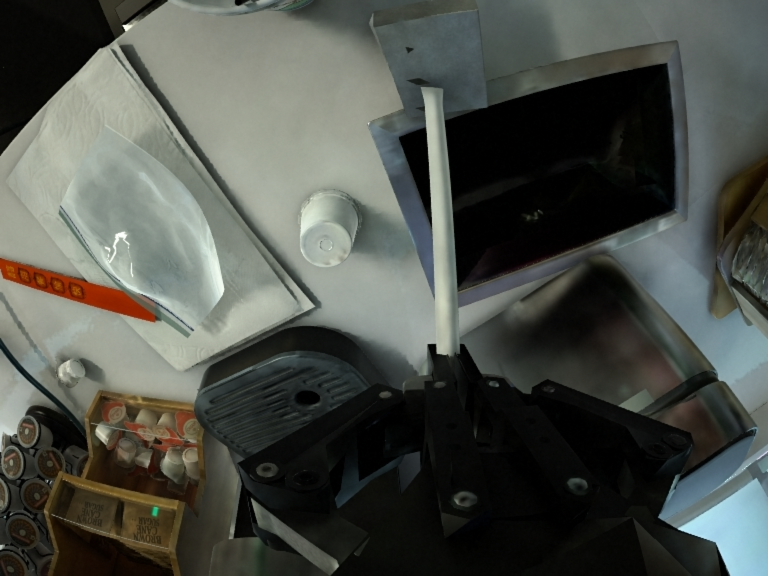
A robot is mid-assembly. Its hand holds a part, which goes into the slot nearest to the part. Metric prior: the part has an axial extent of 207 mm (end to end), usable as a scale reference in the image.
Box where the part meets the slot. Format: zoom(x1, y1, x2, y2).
zoom(400, 50, 500, 150)
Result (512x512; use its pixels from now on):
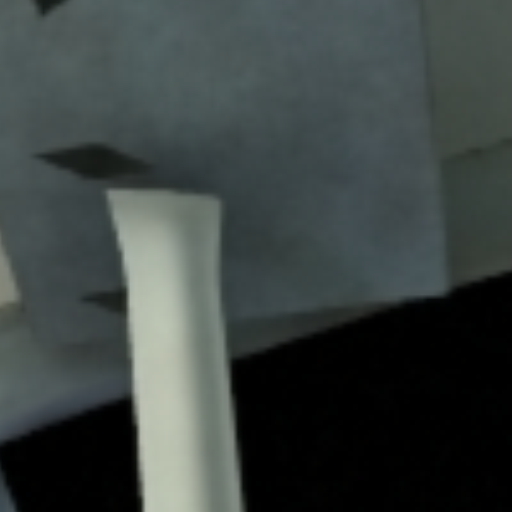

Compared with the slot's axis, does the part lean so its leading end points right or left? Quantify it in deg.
right, 1°
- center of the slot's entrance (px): [96, 162]
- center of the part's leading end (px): [164, 192]
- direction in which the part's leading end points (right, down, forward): [0.00, -0.96, 0.27]
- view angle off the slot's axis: 44°
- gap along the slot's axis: 5.8 mm
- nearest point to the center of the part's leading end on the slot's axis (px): [99, 197]
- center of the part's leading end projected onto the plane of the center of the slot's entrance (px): [160, 157]
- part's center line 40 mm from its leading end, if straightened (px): [195, 472]
